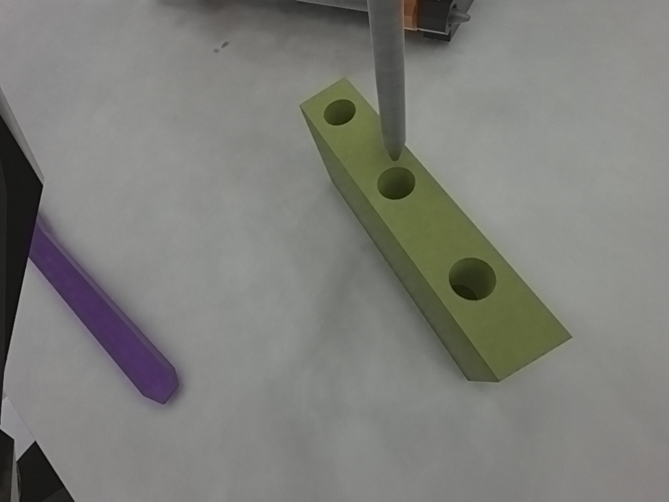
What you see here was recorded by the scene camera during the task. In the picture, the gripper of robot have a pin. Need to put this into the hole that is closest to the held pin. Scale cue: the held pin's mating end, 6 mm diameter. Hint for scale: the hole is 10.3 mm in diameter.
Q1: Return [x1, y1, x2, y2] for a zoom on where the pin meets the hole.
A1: [320, 80, 490, 250]
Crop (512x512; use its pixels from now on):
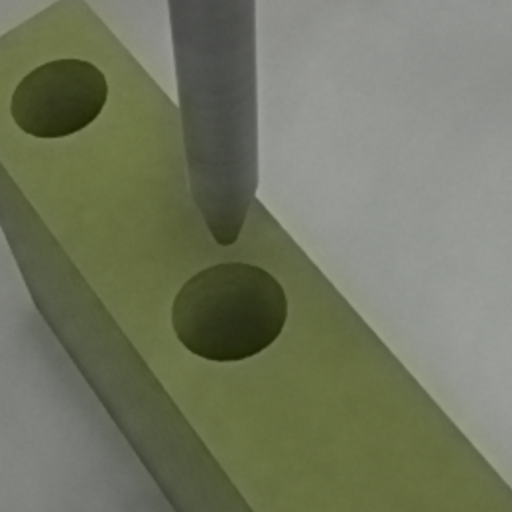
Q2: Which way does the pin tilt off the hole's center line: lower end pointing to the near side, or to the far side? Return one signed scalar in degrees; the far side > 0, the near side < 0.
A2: -5
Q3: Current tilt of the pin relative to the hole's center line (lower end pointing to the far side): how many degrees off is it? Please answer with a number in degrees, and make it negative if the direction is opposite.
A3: -5
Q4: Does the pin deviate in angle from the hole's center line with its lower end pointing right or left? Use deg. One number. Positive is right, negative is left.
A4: -1
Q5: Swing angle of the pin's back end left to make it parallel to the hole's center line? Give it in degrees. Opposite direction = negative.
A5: 1
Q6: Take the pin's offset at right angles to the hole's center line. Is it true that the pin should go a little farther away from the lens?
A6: No
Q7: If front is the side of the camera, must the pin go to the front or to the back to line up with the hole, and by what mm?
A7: To the front, 6.7 mm.
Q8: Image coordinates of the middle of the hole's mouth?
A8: (228,311)
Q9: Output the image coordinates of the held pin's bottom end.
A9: (226,238)
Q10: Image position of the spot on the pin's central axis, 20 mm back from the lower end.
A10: (214,53)
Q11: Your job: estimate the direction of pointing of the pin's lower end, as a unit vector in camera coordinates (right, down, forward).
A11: [0.20, 0.43, 0.88]
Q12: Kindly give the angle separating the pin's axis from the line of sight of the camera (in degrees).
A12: 41 degrees
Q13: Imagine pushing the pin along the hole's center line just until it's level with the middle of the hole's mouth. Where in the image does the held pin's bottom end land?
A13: (227,248)
